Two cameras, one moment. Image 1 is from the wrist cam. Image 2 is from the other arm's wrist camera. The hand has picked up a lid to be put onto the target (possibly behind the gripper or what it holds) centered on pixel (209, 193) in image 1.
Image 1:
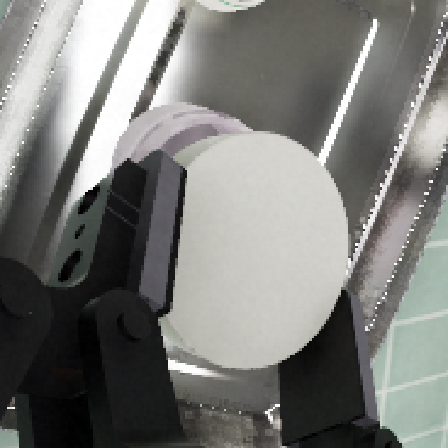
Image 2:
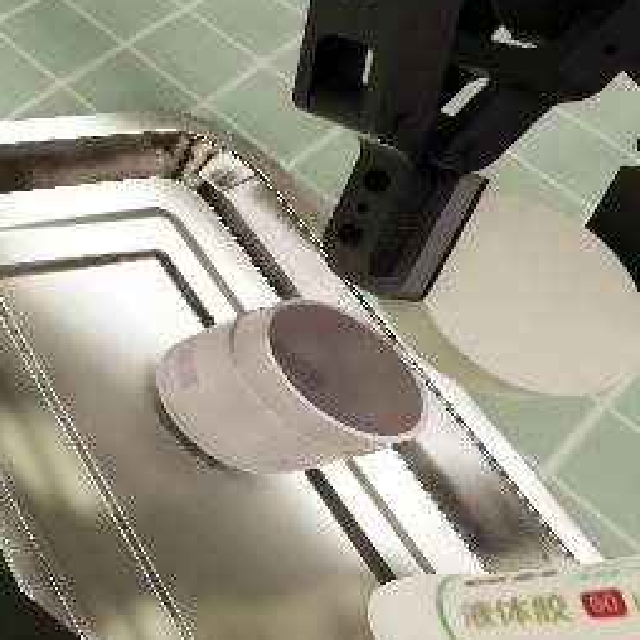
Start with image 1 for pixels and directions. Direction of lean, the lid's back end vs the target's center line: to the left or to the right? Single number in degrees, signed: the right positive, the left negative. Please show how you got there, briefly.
Leading end at (234,247)
10 mm back along its center line: (259,251)
If it were straight, that would be at (250,261)
The difference has a component of 10.5 px to the right
At about 4.3 px/mm, that's 10.5 / 4.3 = 2.4 mm
Its back end leans asin(2.4 / 10) = 14° that way, so its leading end points to the left
Answer: 14

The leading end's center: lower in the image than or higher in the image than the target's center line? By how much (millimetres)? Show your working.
Leading end at (234,247), target at (209,193)
Gap along the axis ≈ 38.8 mm
Pushed straight on, it lands at (187,207)
Its miss has a component of 12.2 px toward the bottom of the picture
Scale that way ≈ 3.3 px/mm
Offset = 12.2 / 3.3 = 3.7 mm
Answer: Lower, 3.7 mm

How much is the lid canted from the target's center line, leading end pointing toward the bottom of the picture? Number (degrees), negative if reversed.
10

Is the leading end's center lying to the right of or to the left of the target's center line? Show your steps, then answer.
Leading end at (234,247), target at (209,193)
Gap along the axis ≈ 38.8 mm
Pushed straight on, it lands at (187,207)
Its miss has a component of 22.7 px to the left
Scale that way ≈ 3.28 px/mm
Offset = 22.7 / 3.28 = 6.9 mm
Answer: Left
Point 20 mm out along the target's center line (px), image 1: (233,210)
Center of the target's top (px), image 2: (343,367)
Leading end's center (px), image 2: (479,297)
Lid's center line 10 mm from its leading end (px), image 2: (523,293)
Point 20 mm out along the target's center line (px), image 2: (411,344)
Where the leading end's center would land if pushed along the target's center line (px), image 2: (342,345)

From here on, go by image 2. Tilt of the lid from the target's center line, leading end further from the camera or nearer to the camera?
Further

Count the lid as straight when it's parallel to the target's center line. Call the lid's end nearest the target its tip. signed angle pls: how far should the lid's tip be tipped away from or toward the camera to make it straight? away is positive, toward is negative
-11°

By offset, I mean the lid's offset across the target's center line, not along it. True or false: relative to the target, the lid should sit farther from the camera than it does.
False
